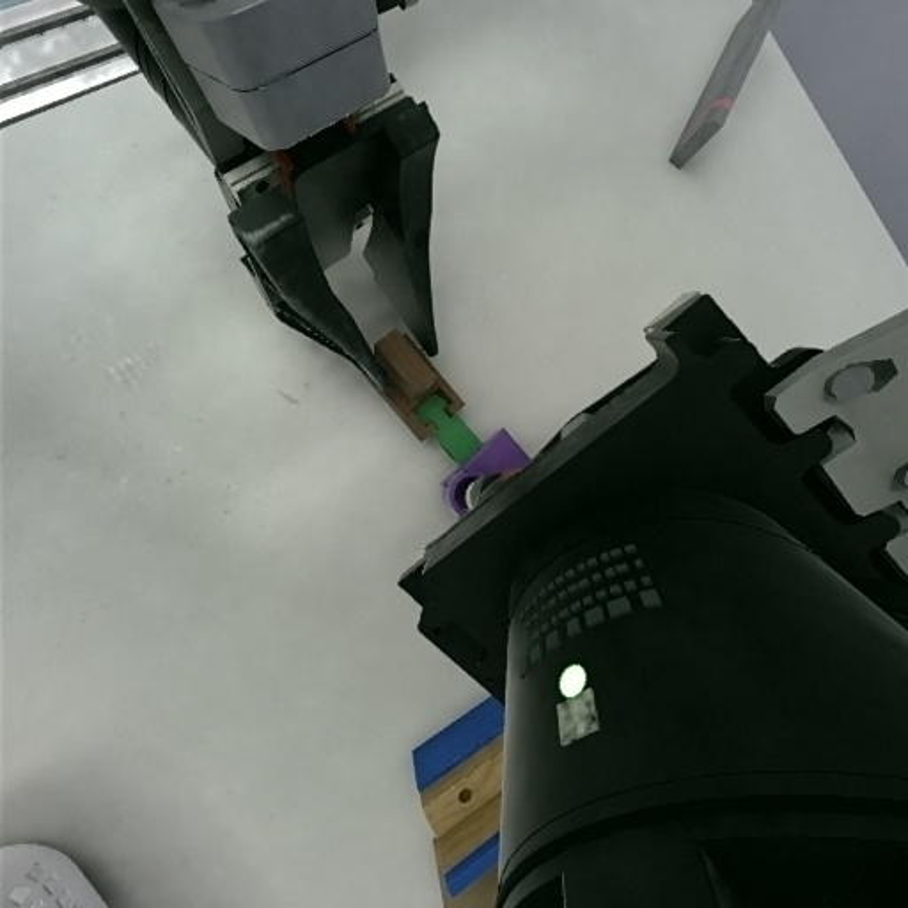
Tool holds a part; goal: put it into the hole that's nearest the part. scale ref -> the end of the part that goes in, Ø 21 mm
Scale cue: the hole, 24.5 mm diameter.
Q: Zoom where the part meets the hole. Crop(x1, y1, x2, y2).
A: crop(380, 440, 560, 620)
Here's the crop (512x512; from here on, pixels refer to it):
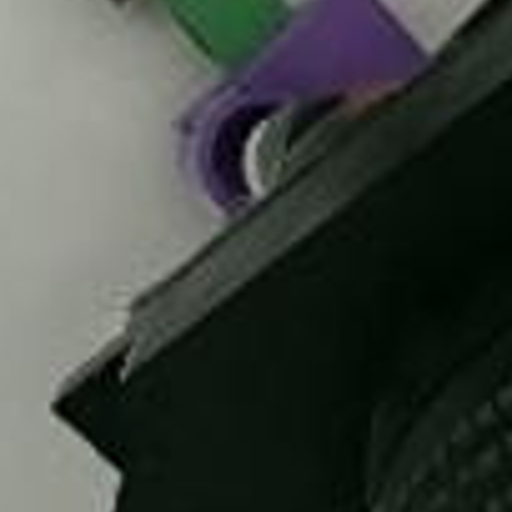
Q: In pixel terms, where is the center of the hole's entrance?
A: (266, 155)
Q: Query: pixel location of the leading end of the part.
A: (287, 163)
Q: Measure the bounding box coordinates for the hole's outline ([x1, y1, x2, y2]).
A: [213, 100, 319, 211]
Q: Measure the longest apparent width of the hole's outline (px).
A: 111
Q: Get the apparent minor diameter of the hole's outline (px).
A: 106
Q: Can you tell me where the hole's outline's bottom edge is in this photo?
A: (257, 211)
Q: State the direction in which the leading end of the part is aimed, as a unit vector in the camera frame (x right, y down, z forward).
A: [-0.30, 0.11, 0.95]
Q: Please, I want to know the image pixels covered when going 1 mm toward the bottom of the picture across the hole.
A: 4.2
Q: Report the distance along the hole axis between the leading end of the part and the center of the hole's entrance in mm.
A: Hard to tell at this size: about 10 to 36 mm. A closer look would help.
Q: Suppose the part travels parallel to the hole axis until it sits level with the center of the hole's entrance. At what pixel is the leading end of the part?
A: (256, 157)
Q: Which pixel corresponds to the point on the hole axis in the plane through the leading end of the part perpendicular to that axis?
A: (299, 161)
